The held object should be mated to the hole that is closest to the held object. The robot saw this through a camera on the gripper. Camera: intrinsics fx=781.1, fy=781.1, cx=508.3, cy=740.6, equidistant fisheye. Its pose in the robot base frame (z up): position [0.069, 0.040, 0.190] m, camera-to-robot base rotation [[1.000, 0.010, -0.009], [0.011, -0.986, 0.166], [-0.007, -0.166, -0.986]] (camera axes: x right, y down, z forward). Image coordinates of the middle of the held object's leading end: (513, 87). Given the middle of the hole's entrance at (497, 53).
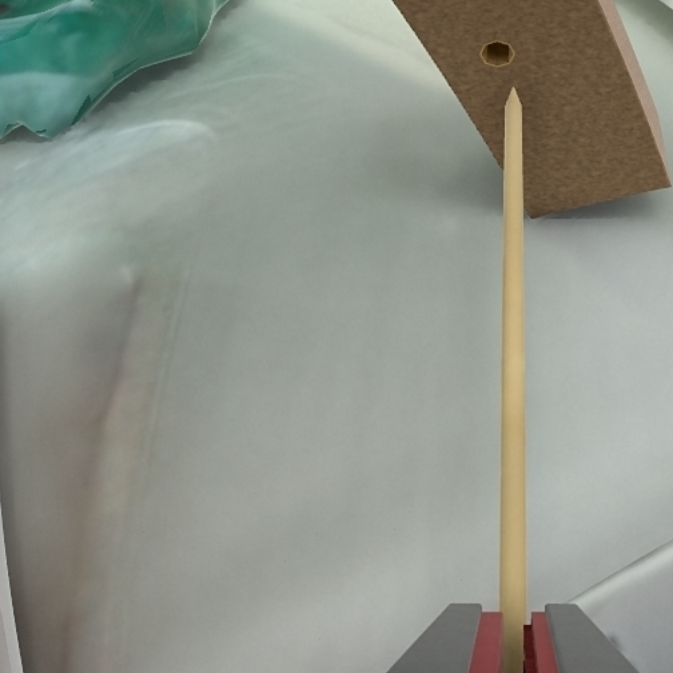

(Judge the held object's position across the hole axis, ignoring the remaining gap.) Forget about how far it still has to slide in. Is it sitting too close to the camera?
No

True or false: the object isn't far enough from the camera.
False

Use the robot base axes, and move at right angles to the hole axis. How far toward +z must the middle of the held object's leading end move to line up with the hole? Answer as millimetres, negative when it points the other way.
9.0

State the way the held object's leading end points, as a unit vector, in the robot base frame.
[-0.01, 1.00, -0.10]

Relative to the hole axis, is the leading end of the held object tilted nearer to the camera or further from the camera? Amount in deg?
6° further

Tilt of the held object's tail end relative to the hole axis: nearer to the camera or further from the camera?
nearer

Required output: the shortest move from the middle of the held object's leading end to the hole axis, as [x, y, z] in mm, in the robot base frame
[-4.4, 0.0, 9.0]

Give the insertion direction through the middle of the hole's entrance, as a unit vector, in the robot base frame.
[0.00, 1.00, 0.00]
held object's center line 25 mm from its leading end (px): (513, 127)
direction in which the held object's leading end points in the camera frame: [0.00, -0.97, 0.26]
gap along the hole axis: 5.7 mm
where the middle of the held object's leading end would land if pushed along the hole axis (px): (513, 78)
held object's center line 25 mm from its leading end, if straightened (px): (512, 134)
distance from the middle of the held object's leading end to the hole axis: 10.0 mm
